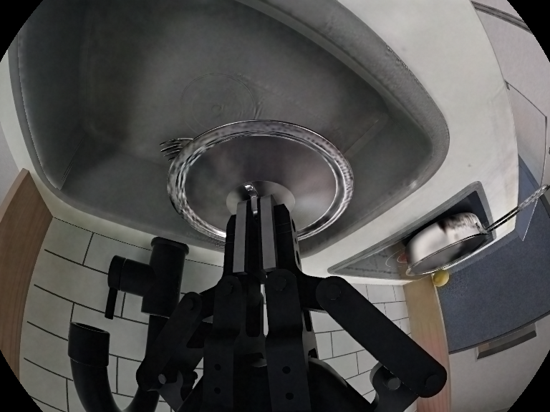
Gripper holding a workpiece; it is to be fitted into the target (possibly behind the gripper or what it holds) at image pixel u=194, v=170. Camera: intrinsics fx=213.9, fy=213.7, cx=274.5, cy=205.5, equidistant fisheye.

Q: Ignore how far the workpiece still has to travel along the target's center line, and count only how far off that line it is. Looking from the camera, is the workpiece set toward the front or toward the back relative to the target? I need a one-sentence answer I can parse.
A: It is set toward the back.

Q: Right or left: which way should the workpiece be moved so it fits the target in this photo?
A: left

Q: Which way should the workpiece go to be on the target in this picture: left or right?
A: left

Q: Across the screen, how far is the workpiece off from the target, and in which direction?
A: 35.5 mm to the right

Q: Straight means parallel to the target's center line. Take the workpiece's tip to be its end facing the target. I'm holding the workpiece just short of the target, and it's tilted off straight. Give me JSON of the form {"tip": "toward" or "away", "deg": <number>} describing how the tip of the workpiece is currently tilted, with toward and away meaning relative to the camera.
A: {"tip": "away", "deg": 2}
